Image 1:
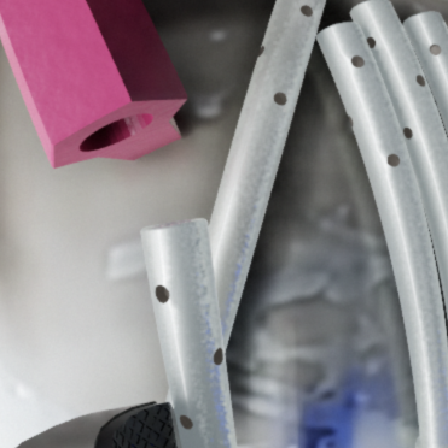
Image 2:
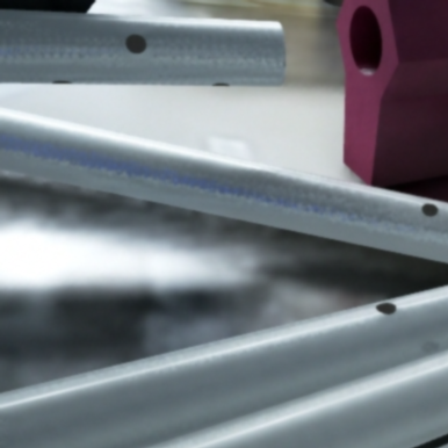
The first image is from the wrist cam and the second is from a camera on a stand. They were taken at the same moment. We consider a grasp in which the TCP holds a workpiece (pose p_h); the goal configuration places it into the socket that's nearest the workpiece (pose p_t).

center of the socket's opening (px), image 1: x=116, y=132
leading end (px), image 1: x=173, y=222
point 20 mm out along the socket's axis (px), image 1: x=163, y=239
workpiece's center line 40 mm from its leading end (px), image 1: x=206, y=427
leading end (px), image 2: x=282, y=54
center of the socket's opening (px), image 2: x=365, y=41
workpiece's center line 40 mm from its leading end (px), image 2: x=25, y=47
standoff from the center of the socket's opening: 18.1 mm
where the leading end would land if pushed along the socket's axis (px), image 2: x=371, y=49
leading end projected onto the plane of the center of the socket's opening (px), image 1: x=130, y=126
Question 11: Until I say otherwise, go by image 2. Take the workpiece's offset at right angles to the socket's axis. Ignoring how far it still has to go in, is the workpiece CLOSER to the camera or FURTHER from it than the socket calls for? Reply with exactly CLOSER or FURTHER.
CLOSER
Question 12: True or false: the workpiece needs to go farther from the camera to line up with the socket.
True
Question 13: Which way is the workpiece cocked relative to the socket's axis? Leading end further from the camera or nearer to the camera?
nearer
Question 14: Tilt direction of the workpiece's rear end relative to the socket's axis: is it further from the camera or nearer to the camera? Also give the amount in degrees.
further, 15°
